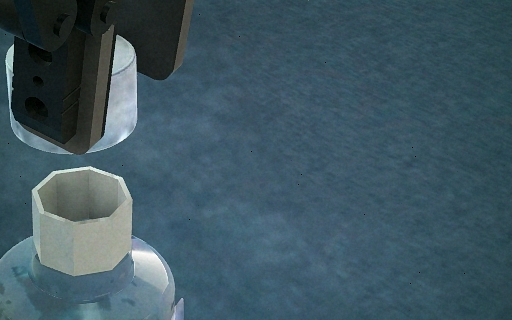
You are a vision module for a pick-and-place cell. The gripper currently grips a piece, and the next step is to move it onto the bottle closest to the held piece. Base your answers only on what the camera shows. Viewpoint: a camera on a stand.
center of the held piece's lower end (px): (74,124)
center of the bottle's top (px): (82,194)
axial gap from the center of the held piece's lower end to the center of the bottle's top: 21 mm
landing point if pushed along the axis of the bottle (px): (74,188)
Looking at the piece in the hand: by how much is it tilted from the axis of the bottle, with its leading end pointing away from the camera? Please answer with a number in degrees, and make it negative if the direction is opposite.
-4
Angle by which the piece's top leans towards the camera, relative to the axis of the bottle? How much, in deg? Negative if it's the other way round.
-4
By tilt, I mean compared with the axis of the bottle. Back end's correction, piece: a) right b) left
a
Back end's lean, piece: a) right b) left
b
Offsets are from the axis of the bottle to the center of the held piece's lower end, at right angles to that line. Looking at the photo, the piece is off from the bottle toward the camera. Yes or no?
No
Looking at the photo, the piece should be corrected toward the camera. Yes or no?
Yes
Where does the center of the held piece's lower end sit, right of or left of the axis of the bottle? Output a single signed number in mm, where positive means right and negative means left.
-2
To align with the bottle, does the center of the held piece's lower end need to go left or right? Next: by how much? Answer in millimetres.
right, 2 mm
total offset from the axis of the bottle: 3 mm
